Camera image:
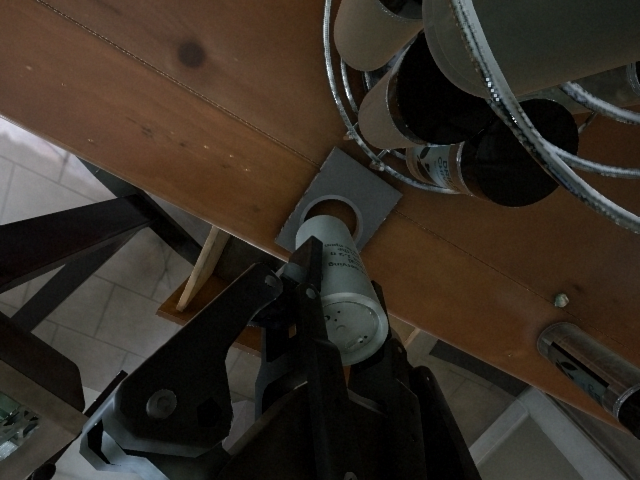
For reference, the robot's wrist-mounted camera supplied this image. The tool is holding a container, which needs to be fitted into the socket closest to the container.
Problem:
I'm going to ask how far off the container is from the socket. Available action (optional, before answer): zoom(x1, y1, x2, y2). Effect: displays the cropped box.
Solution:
zoom(210, 170, 400, 360)
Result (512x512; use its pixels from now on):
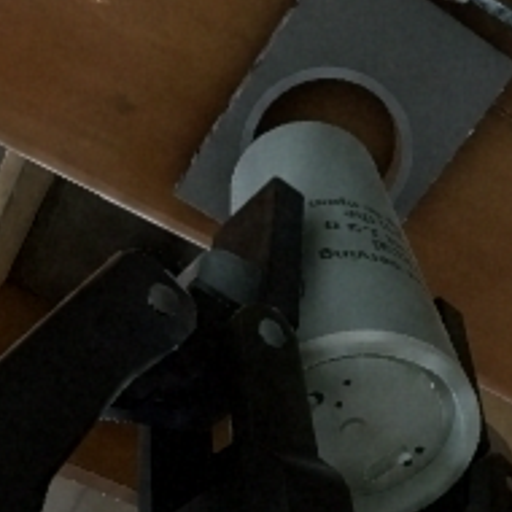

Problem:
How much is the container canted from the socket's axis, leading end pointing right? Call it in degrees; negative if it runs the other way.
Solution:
0

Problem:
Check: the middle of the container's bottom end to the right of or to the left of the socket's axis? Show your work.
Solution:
Leading end at (304,188), socket at (327,153)
Gap along the axis ≈ 15.1 mm
Pushed straight in, it lands at (302,172)
Its miss has a component of 28.9 px left
Scale that way ≈ 3.36 px/mm
Offset = 28.9 / 3.36 = 8.6 mm
So: Left

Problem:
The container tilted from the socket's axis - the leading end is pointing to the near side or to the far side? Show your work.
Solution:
If it were straight, the container would be seen about 18° from end-on
It's seen about 27° from end-on
Its rear end leans 27 - 18 = 9° to the far side, so its leading end points to the near side
So: Near side

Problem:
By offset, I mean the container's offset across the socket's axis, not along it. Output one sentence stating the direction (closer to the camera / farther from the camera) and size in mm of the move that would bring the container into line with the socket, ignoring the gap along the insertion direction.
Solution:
Move it 4.0 mm closer to the camera.

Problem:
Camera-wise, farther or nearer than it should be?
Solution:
Farther
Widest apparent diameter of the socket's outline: 152 px
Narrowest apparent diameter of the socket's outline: 146 px
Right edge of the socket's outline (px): (401,135)
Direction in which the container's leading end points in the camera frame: [-0.08, -0.44, 0.89]
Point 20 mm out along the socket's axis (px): (333,172)
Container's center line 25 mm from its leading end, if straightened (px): (310,218)
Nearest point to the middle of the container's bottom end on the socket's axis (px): (331,167)
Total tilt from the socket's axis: 9 degrees
